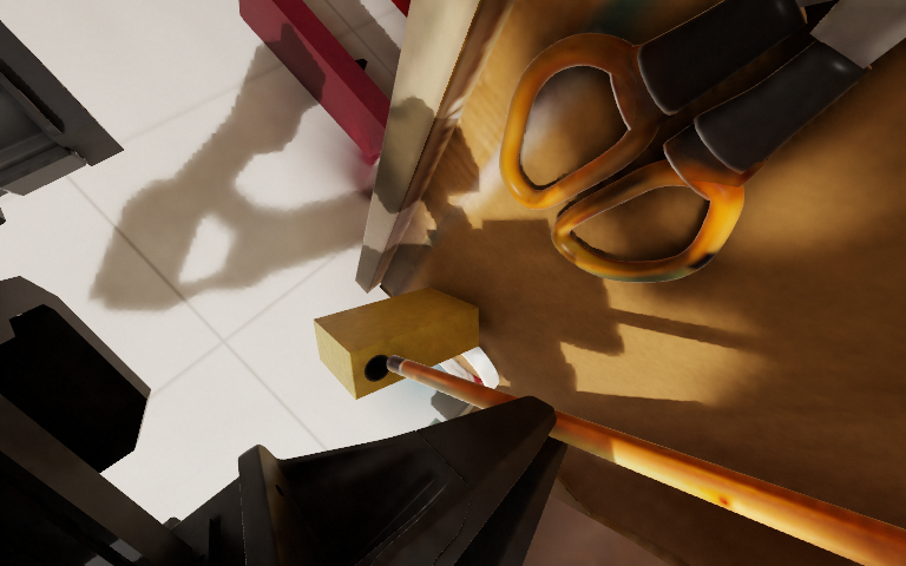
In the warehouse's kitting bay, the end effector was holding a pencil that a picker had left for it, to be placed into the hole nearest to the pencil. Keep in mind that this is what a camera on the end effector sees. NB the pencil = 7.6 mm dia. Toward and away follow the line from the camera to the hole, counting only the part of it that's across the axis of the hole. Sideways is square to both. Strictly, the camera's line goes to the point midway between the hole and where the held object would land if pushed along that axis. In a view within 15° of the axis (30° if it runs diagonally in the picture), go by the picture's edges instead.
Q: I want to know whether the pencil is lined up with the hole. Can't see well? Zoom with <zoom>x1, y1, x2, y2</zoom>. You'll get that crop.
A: <zoom>330, 300, 450, 420</zoom>
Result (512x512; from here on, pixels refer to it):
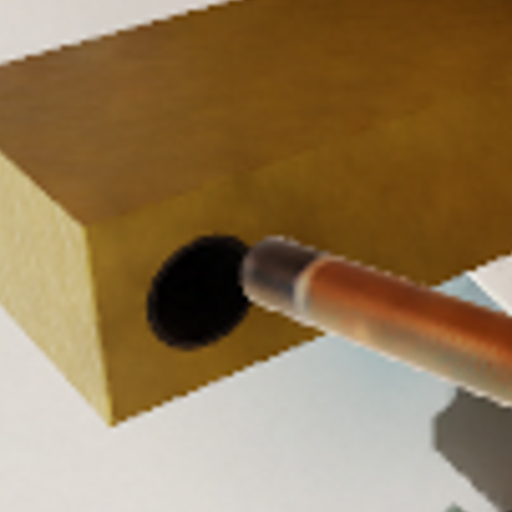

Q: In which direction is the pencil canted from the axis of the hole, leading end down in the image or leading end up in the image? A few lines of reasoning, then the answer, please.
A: Leading end at [262, 267]
30 mm back along its center line: [428, 329]
If it were straight, that would be at [416, 389]
The difference has a component of 53.7 px up in the image
At about 10.66 px/mm, that's 53.7 / 10.66 = 5.0 mm
Its back end leans asin(5.0 / 30) = 10° that way, so its leading end points down in the image
=> Down

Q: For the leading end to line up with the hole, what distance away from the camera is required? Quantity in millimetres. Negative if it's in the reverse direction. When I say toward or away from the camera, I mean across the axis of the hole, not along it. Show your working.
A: Leading end at [262, 267], hole at [204, 292]
Gap along the axis ≈ 14.8 mm
Pushed straight in, it lands at [200, 218]
Its miss has a component of 51.2 px closer to the camera
Scale that way ≈ 6.68 px/mm
Offset = 51.2 / 6.68 = 7.7 mm
=> 7.7

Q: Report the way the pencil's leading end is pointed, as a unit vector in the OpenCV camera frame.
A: [-0.66, -0.04, 0.75]

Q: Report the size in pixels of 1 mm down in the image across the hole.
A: 8.7

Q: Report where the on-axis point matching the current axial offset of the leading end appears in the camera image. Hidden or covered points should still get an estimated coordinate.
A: [265, 345]
